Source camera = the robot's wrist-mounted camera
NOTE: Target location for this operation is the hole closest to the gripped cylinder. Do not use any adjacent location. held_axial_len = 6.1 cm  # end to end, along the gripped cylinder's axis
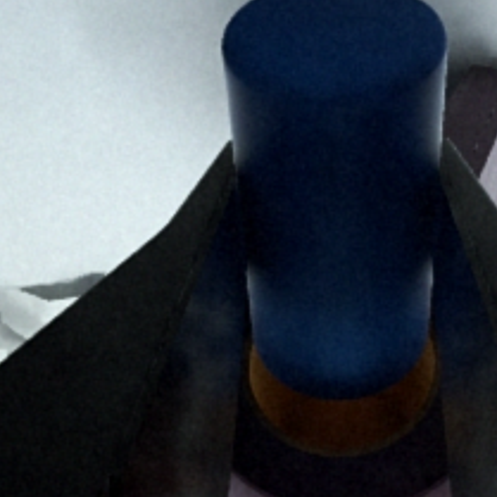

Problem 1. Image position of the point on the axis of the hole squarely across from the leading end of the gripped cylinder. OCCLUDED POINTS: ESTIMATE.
(342, 357)

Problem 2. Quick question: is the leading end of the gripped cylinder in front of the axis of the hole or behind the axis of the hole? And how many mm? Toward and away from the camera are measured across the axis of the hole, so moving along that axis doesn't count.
Behind, 5.5 mm

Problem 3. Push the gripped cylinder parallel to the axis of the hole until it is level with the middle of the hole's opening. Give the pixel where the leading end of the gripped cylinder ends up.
(341, 332)

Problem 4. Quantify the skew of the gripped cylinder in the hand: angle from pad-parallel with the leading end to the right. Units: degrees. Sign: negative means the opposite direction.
0.1

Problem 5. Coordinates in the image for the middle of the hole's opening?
(342, 360)

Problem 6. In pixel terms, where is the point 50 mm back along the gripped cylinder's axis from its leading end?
(337, 97)

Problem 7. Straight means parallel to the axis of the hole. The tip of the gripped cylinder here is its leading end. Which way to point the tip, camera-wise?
Away from the camera.

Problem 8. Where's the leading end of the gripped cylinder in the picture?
(341, 329)

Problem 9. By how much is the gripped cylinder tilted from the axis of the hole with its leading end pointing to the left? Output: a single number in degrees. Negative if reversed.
1.1

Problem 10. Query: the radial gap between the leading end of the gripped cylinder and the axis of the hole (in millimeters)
5.5 mm
